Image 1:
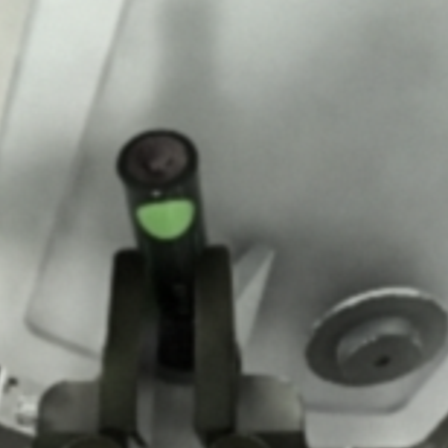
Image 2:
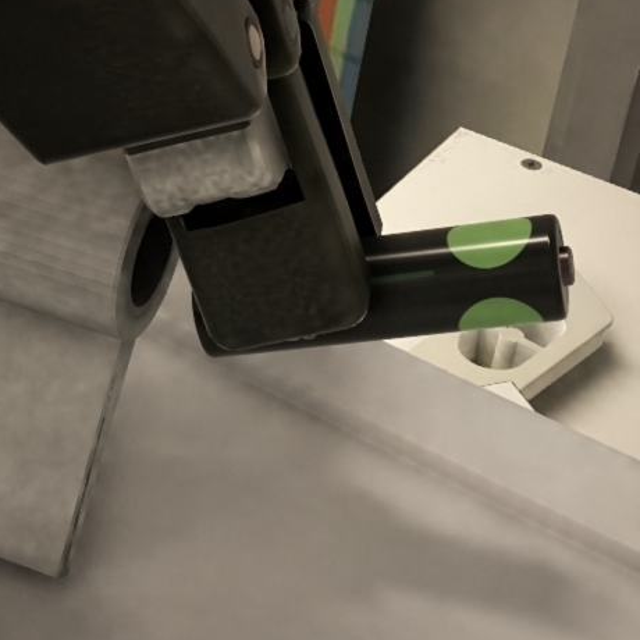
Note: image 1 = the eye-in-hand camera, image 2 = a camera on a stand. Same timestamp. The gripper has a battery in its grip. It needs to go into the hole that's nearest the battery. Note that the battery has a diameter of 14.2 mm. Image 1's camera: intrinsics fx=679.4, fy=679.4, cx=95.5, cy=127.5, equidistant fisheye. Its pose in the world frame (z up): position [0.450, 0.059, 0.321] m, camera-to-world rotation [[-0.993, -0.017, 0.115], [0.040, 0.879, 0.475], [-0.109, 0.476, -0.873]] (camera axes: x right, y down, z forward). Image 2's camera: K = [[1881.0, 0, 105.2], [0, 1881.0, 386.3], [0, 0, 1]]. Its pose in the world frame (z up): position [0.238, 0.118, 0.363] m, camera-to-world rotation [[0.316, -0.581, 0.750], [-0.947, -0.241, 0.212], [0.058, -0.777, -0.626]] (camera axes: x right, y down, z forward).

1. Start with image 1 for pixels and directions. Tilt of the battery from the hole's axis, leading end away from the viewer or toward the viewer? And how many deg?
Away, 21°

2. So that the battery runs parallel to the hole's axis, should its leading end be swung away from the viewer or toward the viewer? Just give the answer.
Toward

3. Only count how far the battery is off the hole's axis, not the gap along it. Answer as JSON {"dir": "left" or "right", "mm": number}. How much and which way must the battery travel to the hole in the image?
{"dir": "right", "mm": 2.1}

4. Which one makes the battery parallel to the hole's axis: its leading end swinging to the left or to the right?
Left

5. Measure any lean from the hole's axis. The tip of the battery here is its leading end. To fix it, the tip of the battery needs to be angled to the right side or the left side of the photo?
It needs to be angled to the left side.

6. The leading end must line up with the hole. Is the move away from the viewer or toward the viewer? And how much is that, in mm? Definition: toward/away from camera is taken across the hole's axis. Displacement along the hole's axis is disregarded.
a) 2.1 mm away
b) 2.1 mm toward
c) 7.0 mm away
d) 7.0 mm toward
d

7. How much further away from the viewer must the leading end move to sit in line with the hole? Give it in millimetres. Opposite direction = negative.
-7.0
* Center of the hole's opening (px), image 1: [181, 342]
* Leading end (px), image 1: [182, 296]
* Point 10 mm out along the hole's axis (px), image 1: [188, 311]
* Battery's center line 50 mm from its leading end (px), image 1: [156, 156]
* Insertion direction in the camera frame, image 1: [-0.07, 0.87, 0.48]
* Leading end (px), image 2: [203, 308]
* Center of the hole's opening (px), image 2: [153, 254]
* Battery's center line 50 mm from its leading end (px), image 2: [567, 266]
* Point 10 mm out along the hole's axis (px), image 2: [220, 275]
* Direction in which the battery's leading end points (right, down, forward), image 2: [-0.94, 0.10, 0.32]
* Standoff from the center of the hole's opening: 7.7 mm
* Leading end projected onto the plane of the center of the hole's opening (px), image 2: [153, 292]
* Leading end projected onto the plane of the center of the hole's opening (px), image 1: [177, 320]

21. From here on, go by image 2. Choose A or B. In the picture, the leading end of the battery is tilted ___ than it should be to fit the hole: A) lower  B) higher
A
